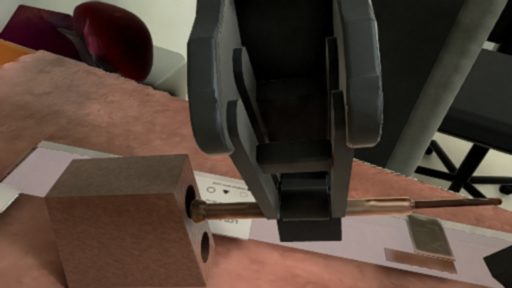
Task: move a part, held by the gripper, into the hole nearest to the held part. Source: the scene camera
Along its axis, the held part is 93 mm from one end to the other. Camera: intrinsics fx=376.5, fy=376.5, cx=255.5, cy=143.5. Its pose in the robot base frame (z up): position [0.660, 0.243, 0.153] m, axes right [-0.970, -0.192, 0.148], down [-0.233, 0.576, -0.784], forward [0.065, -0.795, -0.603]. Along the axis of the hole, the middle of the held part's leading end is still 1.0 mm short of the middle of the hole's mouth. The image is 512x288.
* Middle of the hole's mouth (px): (190, 201)
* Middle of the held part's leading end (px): (193, 211)
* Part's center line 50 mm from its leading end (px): (349, 205)
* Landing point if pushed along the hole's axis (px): (190, 211)
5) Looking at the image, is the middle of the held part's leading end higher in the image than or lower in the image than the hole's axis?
Lower
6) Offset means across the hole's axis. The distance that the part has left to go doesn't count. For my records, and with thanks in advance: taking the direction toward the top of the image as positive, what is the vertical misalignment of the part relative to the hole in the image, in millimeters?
-3 mm
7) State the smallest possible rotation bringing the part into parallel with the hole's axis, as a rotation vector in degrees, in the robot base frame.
[0, -1, 0]
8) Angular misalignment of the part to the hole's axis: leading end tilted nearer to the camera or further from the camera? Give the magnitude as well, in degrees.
Further, 1°
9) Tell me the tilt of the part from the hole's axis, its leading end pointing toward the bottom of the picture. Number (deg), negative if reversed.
0
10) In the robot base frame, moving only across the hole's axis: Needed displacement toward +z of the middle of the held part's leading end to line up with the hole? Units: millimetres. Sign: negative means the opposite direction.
2
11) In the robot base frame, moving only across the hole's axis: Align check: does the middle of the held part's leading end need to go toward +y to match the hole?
No
